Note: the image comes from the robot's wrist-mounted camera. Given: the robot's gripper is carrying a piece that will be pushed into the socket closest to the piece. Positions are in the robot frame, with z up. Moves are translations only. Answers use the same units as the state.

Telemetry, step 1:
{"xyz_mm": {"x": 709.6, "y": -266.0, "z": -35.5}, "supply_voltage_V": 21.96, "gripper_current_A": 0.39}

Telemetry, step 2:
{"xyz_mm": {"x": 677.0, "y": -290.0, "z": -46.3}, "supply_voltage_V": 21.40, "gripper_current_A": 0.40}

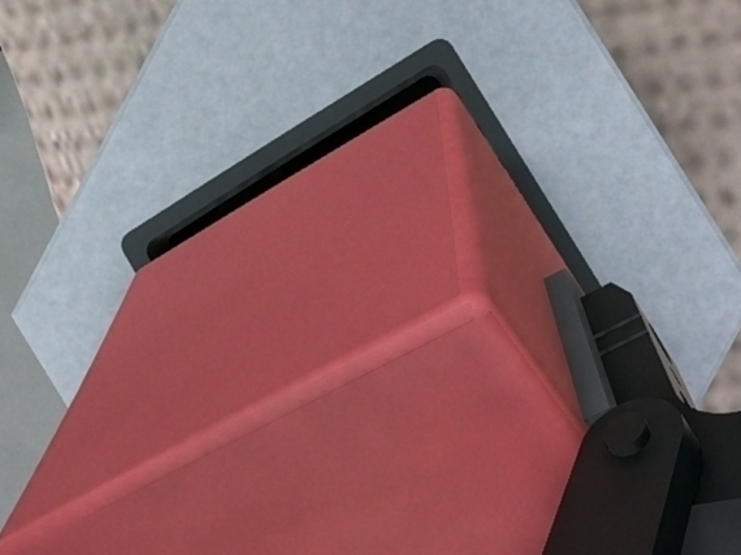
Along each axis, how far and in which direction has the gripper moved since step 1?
{"x": -32.6, "y": -24.0, "z": -10.8}
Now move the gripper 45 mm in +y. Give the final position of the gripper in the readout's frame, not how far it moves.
{"x": 677.0, "y": -245.0, "z": -46.3}
